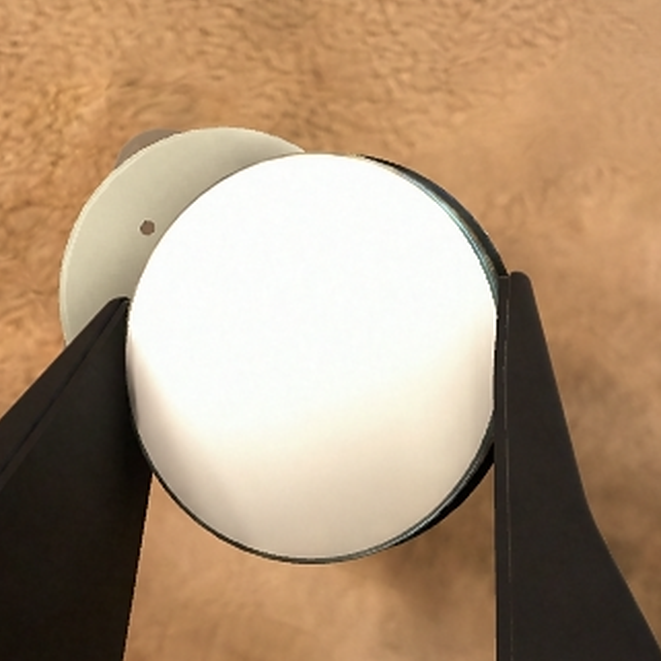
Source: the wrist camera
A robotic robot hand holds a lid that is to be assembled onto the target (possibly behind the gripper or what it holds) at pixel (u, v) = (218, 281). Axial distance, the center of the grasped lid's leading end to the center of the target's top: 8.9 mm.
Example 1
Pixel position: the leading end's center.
(330, 346)
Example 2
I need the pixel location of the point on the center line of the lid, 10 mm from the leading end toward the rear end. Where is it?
(308, 348)
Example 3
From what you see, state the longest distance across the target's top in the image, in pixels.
327 px
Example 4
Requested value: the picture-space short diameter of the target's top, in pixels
312 px
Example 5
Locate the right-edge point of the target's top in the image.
(376, 281)
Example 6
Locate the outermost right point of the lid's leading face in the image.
(523, 347)
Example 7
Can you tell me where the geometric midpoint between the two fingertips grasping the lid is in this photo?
(313, 299)
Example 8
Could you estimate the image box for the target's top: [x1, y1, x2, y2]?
[58, 126, 374, 450]
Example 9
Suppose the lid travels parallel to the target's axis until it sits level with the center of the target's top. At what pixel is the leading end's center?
(330, 346)
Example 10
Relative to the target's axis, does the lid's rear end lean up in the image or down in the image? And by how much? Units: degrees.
down, 2°
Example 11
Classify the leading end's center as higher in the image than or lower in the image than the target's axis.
lower
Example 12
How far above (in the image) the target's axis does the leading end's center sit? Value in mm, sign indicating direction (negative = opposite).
-7.7
